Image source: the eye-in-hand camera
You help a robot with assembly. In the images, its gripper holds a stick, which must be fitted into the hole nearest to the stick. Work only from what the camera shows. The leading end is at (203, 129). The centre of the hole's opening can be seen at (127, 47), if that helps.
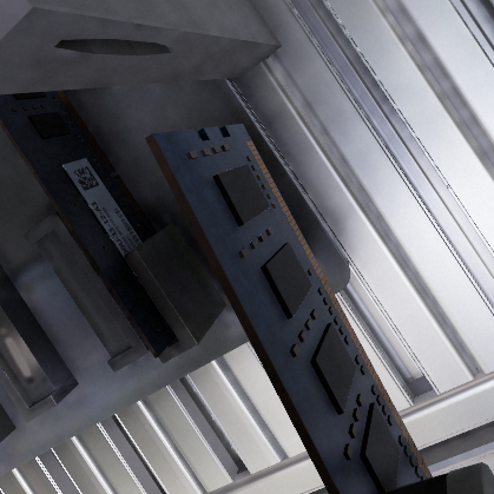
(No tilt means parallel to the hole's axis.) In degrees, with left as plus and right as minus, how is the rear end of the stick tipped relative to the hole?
+6.2°
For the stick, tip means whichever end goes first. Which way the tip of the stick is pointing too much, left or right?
It points too much to the right.
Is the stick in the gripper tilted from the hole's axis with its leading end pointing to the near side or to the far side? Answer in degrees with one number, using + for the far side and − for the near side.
2.9
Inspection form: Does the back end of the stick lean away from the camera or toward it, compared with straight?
The back end leans 2.9° toward the camera.
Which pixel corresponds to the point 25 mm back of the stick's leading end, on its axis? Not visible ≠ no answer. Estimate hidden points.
(276, 267)
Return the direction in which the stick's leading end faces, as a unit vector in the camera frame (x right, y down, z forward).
[-0.48, -0.88, 0.07]
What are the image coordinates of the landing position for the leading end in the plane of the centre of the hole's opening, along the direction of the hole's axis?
(141, 39)
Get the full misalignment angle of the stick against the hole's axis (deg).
6.9 deg
